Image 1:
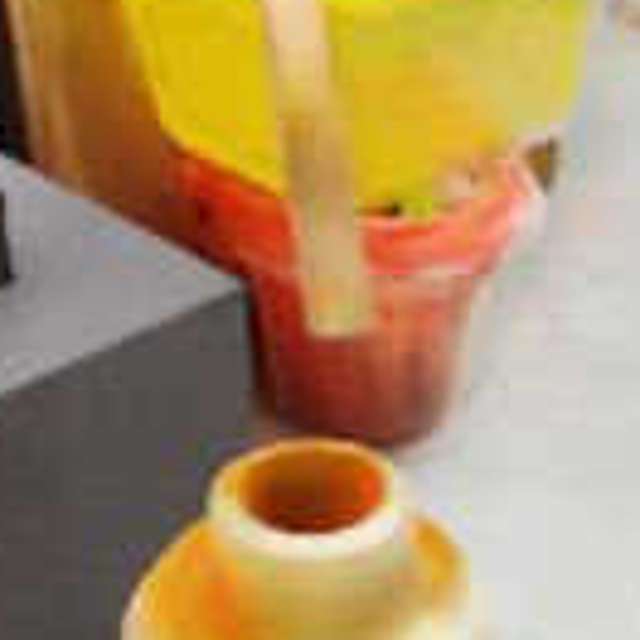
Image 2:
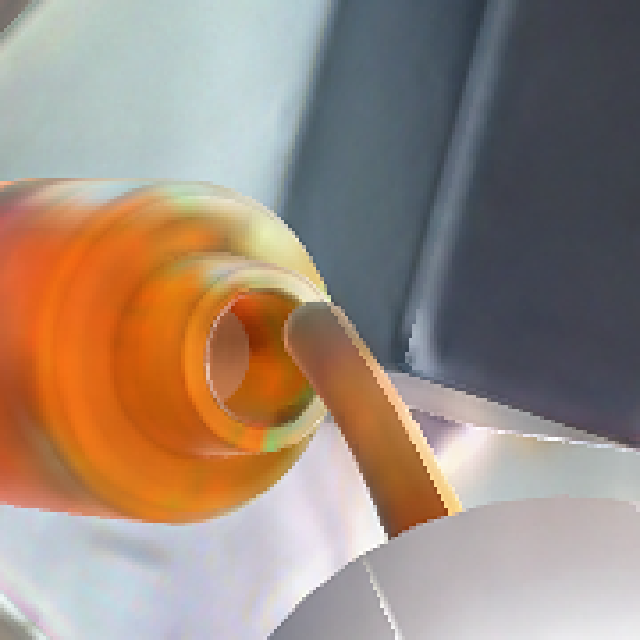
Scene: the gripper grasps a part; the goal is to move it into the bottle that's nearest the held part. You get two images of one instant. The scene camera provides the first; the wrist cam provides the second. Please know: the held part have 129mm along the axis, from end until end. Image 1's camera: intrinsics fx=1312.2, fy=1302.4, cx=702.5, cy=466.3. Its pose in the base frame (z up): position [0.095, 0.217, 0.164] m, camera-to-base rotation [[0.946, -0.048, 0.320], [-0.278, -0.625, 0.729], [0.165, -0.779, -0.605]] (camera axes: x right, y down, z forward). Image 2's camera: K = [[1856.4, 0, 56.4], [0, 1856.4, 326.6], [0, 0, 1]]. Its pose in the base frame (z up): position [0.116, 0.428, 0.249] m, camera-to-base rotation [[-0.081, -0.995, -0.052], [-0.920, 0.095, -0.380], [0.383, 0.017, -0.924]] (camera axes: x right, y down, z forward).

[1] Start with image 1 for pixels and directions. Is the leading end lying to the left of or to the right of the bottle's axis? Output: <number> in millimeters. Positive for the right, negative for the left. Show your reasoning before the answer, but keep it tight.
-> Leading end at (345, 336), bottle at (312, 491)
Gap along the axis ≈ 17.5 mm
Pushed straight in, it lands at (345, 468)
Its miss has a component of 33.1 px to the right
Scale that way ≈ 9.54 px/mm
Offset = 33.1 / 9.54 = 3.5 mm
So: 3.5
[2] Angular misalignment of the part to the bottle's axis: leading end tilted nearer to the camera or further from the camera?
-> nearer
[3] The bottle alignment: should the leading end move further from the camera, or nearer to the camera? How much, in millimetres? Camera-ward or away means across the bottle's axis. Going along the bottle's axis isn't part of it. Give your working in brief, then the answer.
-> Image 1: leading end at (345, 336), bottle at (312, 491)
Image 2: leading end at (315, 331), bottle at (266, 358)
Let g be the gap along the axis, d the offset away from image 1's camera, and s the offset to the right in image 1
s ≈ 3.5 mm
In image 1 it looks 15.9 mm out along the axis: 0.77 g + 0.64 d - 0.01 s = 15.9
In image 2 it looks 4.8 mm out along the axis: 0.49 g - 0.87 d - 0.09 s = 4.8
Solving: g = 17.4 mm, d = 3.9 mm
So: 3.9 mm nearer
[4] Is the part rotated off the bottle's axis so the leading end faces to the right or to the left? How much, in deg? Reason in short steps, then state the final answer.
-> Leading end at (345, 336)
30 mm back along its center line: (263, 34)
If it were straight, that would be at (345, 54)
The difference has a component of 83.8 px to the left
At about 11.44 px/mm, that's 83.8 / 11.44 = 7.3 mm
Its tail end leans asin(7.3 / 30) = 14° that way, so its leading end points to the right
So: 14° right
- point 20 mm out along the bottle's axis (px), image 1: (309, 336)
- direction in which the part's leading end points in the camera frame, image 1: [0.17, 0.93, 0.34]
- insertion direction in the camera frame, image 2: [-0.38, -0.02, 0.92]
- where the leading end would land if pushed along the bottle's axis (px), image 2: (233, 328)
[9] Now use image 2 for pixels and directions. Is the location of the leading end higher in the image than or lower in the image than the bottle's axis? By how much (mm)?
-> 3.1 mm higher
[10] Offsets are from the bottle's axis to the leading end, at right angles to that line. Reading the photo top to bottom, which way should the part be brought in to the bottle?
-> Toward the bottom
